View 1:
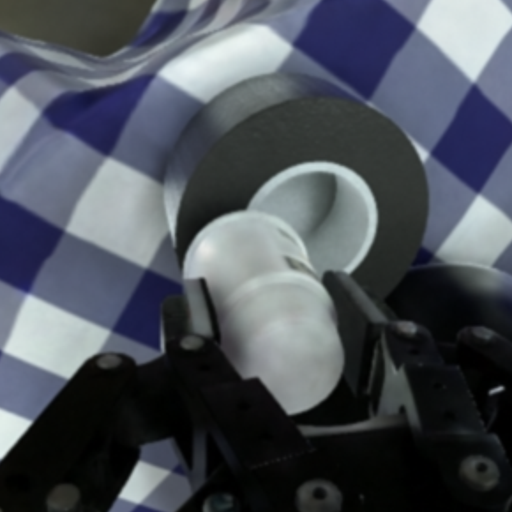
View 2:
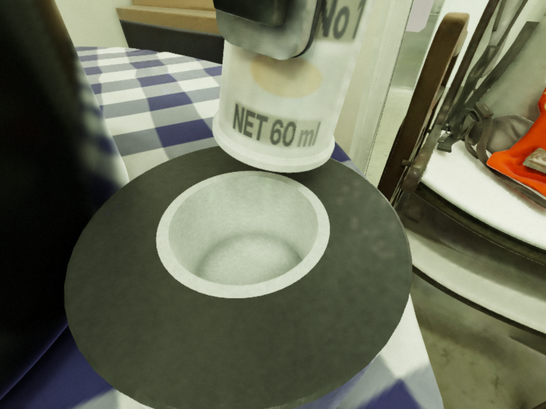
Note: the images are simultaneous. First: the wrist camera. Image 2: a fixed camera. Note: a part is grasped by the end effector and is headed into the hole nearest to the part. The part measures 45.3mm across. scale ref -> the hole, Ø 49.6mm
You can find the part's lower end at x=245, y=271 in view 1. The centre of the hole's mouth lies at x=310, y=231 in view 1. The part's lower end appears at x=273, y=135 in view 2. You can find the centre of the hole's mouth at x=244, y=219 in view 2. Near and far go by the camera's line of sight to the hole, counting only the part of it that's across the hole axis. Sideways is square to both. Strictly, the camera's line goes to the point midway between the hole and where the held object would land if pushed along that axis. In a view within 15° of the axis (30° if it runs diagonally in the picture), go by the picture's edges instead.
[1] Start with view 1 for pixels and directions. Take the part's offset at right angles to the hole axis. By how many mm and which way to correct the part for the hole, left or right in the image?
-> 29 mm right
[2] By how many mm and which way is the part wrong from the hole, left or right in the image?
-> 29 mm left
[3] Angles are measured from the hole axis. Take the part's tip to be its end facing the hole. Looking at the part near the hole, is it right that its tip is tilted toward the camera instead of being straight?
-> No
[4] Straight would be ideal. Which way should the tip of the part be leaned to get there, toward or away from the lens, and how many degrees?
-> Toward the lens, 10.3°
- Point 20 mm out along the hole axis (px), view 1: x=328, y=256
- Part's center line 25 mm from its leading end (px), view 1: x=259, y=299
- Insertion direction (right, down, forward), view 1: [-0.04, -0.50, 0.87]
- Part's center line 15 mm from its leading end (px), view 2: x=281, y=96
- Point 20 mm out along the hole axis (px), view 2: x=239, y=170
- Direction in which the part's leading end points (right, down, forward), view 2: [-0.17, 0.70, 0.70]
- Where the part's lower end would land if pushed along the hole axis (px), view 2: x=273, y=171
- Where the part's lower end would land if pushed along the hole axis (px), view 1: x=236, y=249
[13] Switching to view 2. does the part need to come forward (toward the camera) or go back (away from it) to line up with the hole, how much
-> forward, 28 mm
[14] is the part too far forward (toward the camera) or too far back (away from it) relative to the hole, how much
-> too far back, 28 mm
